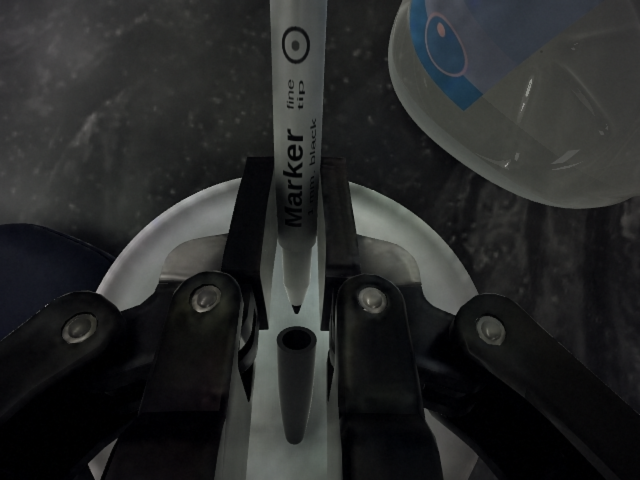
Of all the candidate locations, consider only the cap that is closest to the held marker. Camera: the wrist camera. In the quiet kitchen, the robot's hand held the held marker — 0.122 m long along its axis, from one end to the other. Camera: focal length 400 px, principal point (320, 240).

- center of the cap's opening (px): (296, 339)
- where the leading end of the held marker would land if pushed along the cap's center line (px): (296, 320)
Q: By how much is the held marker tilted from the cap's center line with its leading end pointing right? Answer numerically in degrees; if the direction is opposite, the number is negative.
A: 0
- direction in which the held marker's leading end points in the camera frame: [-0.04, 0.72, 0.69]
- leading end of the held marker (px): (296, 313)
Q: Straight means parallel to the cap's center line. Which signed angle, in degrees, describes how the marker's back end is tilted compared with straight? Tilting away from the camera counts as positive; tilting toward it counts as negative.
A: -15°
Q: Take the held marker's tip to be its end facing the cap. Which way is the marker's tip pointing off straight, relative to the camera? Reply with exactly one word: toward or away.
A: away
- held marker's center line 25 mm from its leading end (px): (296, 262)
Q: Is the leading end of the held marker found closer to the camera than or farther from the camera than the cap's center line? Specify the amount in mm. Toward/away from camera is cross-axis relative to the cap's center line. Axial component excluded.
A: 10 mm farther
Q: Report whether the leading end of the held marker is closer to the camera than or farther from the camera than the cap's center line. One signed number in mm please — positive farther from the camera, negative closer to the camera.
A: 10
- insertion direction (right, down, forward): [-0.04, 0.88, 0.48]
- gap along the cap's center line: 3 mm
